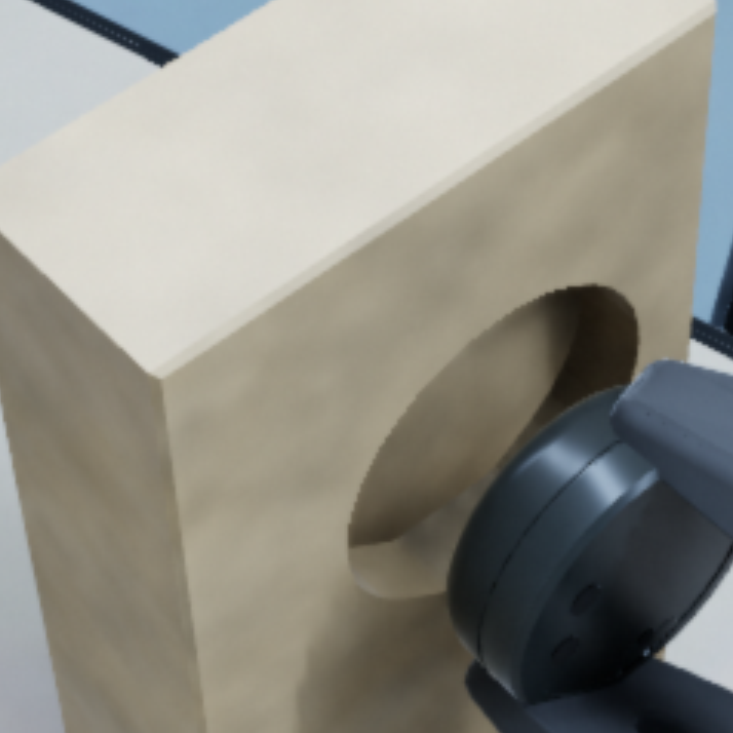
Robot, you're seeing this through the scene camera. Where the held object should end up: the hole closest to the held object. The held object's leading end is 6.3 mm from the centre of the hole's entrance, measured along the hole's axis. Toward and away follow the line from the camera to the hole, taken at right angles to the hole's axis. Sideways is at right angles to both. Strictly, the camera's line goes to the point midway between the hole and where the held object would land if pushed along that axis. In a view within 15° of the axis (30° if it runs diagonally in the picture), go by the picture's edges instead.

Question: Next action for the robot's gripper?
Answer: It's lined up and straight, so slide it straight in.

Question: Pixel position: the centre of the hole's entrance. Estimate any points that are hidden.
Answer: x=497, y=446

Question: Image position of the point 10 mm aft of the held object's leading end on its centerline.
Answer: x=623, y=562

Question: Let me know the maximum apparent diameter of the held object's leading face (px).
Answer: 290

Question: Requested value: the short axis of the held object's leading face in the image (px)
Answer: 123

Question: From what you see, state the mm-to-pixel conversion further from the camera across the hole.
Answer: 5.0

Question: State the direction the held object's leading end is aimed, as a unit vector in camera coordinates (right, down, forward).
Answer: [-0.66, -0.58, 0.48]

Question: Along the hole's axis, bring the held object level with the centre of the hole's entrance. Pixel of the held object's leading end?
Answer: x=498, y=449
